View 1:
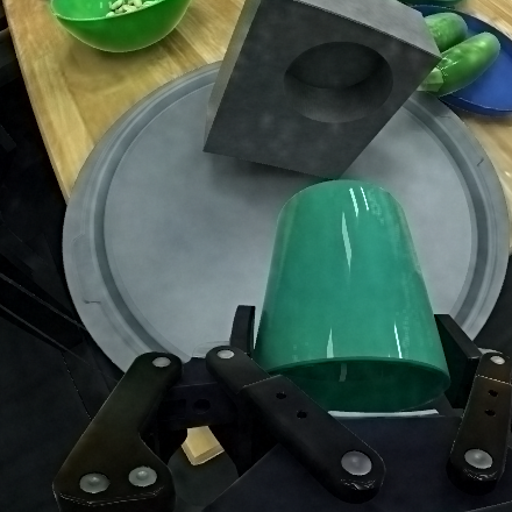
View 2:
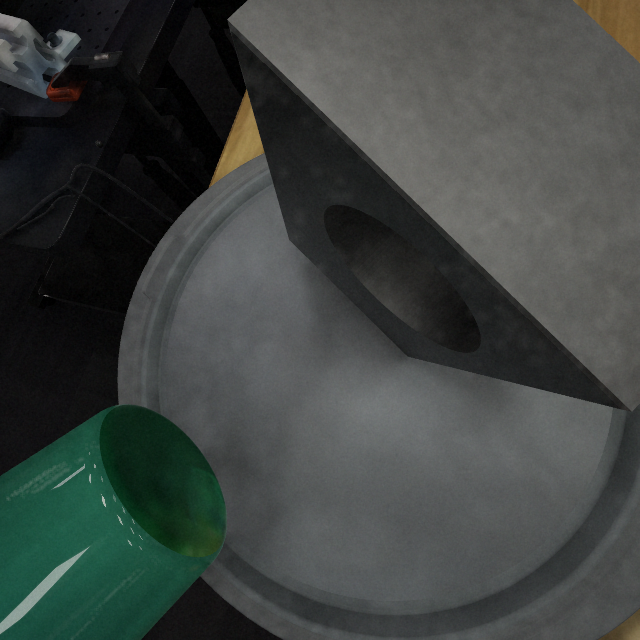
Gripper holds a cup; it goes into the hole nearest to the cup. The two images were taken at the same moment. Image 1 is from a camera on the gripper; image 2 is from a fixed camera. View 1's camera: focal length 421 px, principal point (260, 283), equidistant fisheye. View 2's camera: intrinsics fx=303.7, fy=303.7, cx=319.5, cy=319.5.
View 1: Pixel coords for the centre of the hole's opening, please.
(338, 85)
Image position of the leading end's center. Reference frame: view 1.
(342, 218)
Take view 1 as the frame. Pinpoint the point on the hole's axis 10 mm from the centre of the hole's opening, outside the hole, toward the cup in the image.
(340, 96)
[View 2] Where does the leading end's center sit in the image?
(175, 469)
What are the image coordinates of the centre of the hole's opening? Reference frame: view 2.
(392, 283)
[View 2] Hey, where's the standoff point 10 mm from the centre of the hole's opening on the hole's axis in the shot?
(372, 304)
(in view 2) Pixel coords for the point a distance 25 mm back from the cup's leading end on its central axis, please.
(109, 523)
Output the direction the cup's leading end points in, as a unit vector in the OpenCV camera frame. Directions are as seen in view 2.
[0.77, -0.62, 0.14]
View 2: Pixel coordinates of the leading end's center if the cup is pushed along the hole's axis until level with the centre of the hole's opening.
(375, 267)
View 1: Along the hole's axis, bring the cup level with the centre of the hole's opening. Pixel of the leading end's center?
(325, 82)
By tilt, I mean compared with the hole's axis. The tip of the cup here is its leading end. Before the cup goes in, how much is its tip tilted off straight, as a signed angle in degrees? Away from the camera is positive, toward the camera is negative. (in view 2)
+6°
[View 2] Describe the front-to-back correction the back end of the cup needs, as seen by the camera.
Leaning away from the camera
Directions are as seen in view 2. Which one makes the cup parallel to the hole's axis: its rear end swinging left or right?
Right
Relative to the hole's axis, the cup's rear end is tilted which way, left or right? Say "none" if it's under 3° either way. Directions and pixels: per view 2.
Left
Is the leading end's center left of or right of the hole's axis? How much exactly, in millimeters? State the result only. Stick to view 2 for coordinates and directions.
8.1 mm left
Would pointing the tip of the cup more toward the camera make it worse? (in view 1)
No
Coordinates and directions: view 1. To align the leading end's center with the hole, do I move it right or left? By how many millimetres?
7.3 mm right
